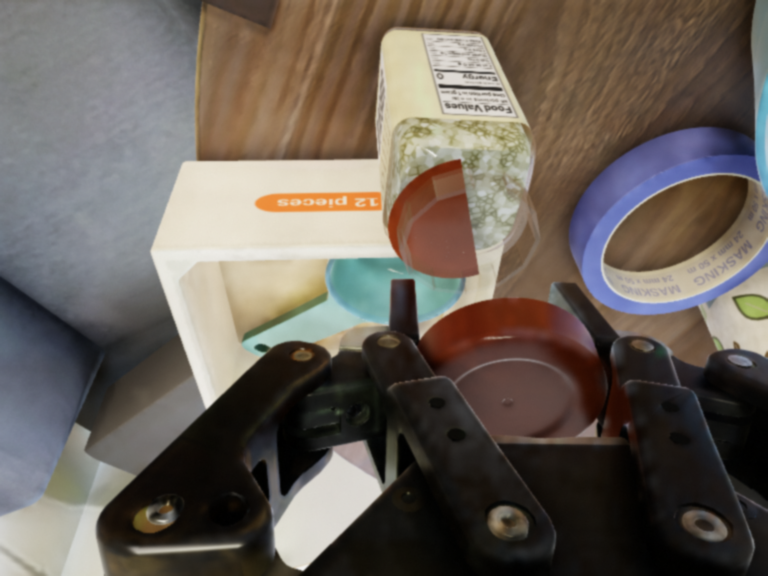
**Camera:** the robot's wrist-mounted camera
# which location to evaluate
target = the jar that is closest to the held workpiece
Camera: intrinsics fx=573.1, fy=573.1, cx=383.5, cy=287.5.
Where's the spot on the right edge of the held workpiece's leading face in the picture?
x=594, y=348
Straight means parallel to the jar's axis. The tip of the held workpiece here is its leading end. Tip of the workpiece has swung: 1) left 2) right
2
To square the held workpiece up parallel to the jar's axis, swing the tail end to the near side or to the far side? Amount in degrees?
7° to the far side
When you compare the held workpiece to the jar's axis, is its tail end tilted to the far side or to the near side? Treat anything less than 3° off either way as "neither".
Near side
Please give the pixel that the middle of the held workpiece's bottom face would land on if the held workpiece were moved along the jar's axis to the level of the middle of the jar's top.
x=476, y=271
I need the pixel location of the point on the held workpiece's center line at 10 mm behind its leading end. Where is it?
x=506, y=398
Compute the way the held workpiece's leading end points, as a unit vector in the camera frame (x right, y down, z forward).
[0.01, -0.62, 0.79]
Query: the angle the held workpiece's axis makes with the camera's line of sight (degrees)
47
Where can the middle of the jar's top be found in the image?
x=469, y=245
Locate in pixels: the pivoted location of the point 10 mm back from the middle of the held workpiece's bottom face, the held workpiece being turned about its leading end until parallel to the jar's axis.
x=509, y=401
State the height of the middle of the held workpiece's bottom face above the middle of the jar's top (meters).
0.034
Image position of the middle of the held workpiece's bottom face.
x=500, y=366
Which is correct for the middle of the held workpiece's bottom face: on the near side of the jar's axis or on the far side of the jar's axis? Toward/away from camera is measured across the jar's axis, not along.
Far side
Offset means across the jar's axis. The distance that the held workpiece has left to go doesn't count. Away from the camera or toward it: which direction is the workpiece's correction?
Toward the camera.
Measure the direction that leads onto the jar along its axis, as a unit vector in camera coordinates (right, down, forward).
[-0.06, -0.70, 0.71]
